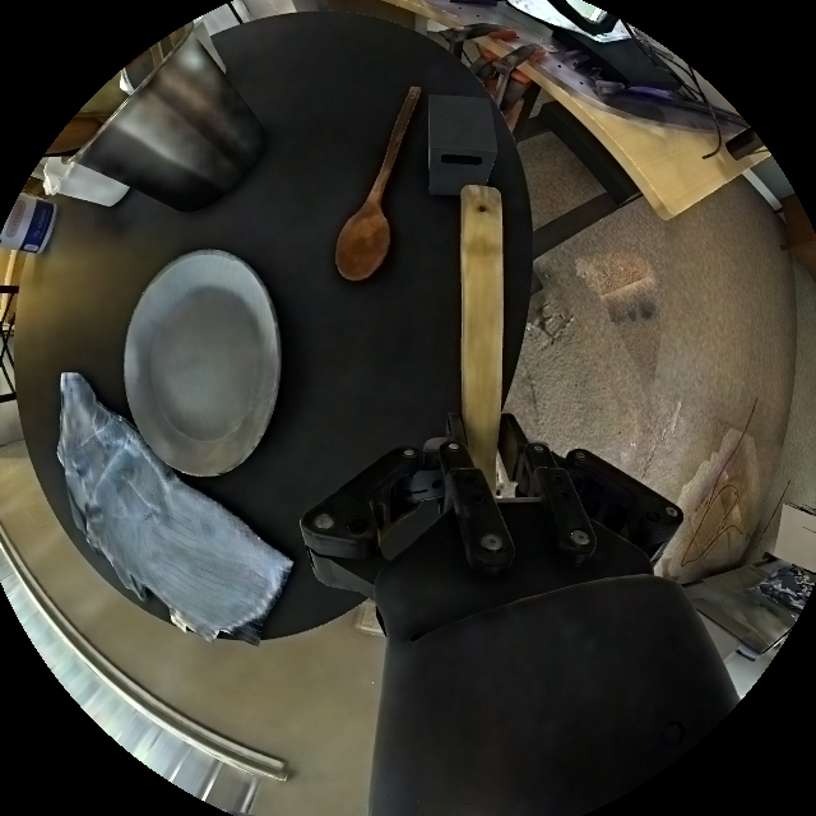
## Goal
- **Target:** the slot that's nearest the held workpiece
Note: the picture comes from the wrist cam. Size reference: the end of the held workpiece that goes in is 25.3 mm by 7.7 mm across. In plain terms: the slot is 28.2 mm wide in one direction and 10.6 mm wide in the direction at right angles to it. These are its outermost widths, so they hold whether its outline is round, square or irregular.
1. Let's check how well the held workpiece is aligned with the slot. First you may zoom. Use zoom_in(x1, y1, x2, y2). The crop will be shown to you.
zoom_in(330, 50, 590, 310)
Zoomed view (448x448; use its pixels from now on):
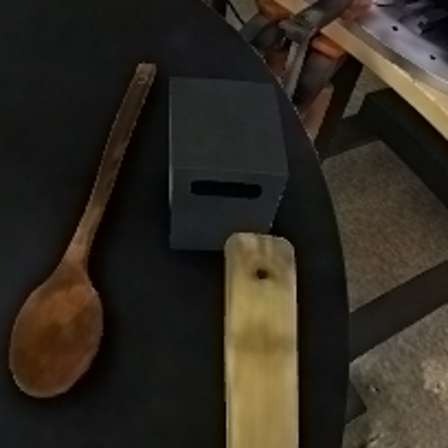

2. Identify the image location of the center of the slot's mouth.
(226, 189)

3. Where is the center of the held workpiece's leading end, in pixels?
(259, 237)

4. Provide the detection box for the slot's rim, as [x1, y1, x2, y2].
[189, 180, 262, 198]

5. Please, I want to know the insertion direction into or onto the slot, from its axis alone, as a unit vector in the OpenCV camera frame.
[0.02, -0.99, -0.14]

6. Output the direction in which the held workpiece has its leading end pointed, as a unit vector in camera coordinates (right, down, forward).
[0.04, -1.00, -0.07]

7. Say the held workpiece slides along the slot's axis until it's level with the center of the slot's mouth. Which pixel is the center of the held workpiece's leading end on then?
(254, 180)

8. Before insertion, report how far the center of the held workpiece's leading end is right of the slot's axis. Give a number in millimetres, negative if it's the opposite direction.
11

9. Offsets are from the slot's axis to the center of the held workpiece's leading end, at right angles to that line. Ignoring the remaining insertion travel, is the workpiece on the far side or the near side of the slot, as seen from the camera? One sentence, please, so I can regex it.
It is on the near side.

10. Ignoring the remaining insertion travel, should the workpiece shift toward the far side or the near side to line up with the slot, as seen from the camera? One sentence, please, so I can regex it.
It should shift toward the far side.

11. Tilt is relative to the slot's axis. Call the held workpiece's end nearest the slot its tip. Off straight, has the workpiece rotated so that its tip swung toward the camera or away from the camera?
Away from the camera

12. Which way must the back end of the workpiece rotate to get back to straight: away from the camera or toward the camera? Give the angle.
Away from the camera, 4.1°
